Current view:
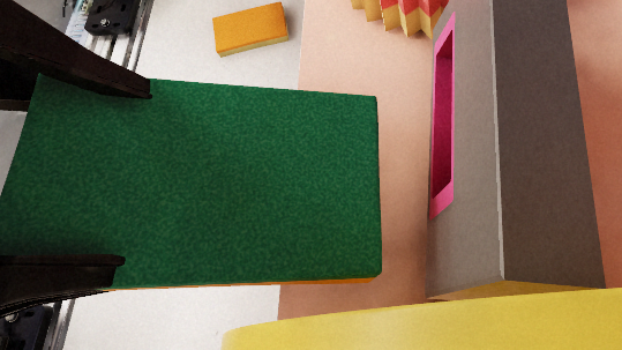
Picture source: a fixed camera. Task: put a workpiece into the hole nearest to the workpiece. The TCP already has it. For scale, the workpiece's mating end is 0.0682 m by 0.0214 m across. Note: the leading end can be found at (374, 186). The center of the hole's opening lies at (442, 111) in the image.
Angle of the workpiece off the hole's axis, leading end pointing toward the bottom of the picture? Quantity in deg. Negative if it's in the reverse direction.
-6

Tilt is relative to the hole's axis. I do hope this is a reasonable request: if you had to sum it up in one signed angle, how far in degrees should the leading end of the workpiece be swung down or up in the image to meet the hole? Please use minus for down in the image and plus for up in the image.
-6°

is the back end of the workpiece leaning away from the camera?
no

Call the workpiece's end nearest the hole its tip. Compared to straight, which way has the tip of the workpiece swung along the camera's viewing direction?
Away from the camera

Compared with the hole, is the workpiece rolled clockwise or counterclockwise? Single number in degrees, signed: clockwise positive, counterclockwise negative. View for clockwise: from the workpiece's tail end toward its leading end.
1

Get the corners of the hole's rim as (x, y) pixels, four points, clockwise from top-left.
(452, 28), (451, 183), (431, 199), (435, 55)

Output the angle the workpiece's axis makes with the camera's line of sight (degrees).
77

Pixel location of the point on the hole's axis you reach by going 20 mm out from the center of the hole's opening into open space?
(395, 103)

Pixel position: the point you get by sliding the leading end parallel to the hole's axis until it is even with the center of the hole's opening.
(433, 194)
